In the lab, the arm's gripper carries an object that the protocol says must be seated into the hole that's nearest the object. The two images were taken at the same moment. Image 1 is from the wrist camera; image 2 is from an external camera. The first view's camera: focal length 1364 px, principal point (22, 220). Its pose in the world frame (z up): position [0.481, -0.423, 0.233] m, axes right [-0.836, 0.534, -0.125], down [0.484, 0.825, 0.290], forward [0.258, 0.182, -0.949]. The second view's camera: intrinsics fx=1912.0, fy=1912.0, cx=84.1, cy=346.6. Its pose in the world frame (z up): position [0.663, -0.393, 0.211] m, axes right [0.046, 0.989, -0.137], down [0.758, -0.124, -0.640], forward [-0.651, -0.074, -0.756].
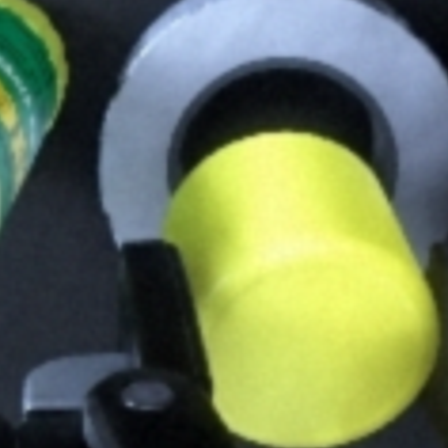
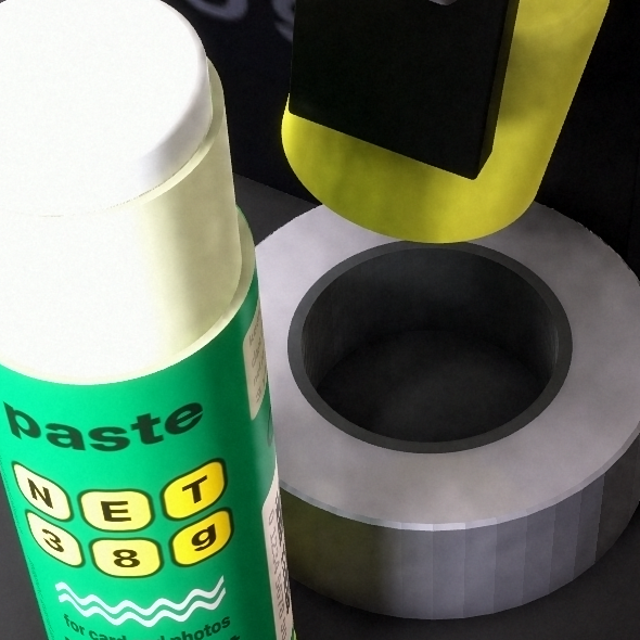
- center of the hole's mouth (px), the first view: (281, 169)
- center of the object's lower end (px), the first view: (275, 233)
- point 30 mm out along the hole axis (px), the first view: (292, 223)
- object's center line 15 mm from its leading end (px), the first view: (293, 290)
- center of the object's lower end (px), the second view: (410, 148)
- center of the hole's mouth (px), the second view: (428, 341)
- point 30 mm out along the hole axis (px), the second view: (427, 181)
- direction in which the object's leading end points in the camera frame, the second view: [-0.10, 0.64, 0.76]
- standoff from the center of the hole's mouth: 38 mm
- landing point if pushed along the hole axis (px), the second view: (413, 354)
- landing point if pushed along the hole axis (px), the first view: (263, 163)

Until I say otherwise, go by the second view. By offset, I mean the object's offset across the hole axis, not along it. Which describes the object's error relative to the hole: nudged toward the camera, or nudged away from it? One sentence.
It's nudged toward the camera.

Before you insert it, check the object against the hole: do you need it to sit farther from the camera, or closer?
Farther

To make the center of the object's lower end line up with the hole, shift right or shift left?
right

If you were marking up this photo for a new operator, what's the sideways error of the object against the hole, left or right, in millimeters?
Left, 2 mm

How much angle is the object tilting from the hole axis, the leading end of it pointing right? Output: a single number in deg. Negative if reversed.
-13
